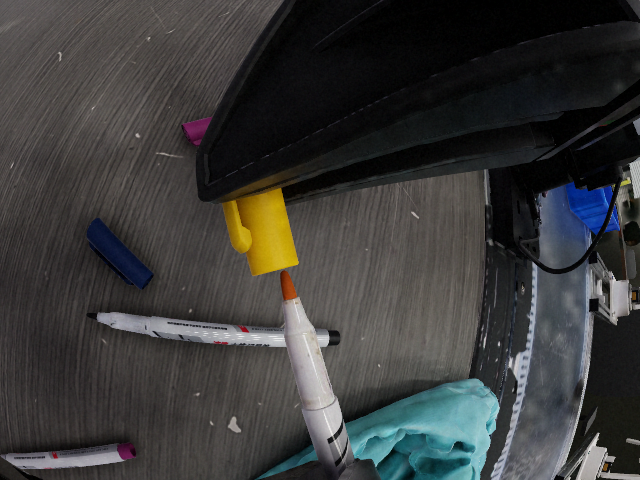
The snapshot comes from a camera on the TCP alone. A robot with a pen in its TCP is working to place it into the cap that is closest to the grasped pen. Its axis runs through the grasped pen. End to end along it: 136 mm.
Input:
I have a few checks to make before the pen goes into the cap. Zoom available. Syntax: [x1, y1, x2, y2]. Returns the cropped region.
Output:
[190, 220, 350, 380]
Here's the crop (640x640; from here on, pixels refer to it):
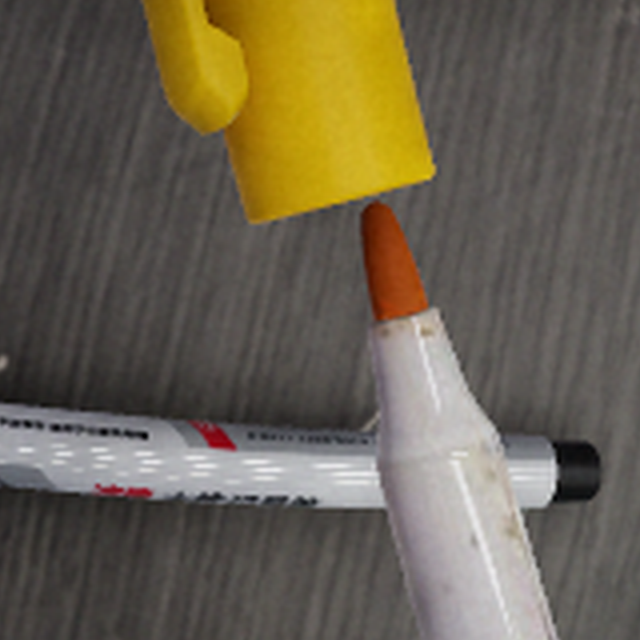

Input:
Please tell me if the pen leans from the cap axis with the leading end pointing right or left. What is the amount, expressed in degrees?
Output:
Right, 1 deg

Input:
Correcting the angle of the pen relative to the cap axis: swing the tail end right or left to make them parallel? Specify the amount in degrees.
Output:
Right, 1 deg

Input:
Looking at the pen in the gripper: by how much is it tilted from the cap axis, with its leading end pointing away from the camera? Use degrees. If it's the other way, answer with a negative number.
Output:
3
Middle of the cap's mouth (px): [342, 201]
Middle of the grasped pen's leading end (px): [373, 202]
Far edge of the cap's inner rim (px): [343, 200]
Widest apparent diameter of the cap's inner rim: 163 px
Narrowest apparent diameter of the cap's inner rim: 2 px

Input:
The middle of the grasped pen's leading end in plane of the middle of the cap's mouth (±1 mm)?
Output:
Yes
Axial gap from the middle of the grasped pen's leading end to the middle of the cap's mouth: 1 mm
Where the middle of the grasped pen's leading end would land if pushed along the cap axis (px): [371, 192]
